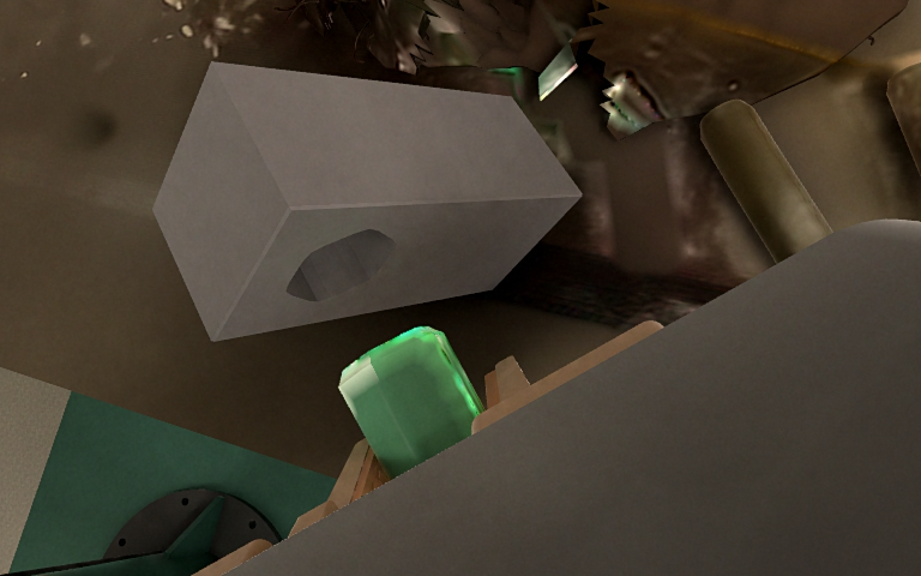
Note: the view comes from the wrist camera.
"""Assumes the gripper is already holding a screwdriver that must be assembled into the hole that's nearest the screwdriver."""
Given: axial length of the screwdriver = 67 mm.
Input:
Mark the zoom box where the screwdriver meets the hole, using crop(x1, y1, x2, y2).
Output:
crop(230, 120, 580, 470)
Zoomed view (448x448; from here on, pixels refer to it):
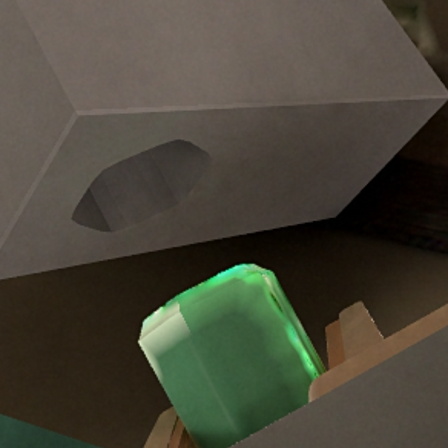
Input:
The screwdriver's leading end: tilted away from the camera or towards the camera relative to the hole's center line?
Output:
Towards
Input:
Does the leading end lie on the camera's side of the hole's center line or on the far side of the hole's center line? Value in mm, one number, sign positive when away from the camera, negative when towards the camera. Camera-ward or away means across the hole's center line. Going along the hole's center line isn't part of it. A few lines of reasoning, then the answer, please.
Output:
Leading end at (197, 287), hole at (143, 188)
Gap along the axis ≈ 18.4 mm
Pushed straight in, it lands at (148, 198)
Its miss has a component of 10.9 px away from the camera
Scale that way ≈ 2.6 px/mm
Offset = 10.9 / 2.6 = 4.2 mm
Answer: 4.2
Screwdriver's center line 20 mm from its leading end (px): (256, 397)
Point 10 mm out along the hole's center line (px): (170, 237)
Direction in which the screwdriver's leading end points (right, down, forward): [-0.48, -0.86, 0.15]
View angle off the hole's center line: 64°
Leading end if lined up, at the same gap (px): (194, 279)
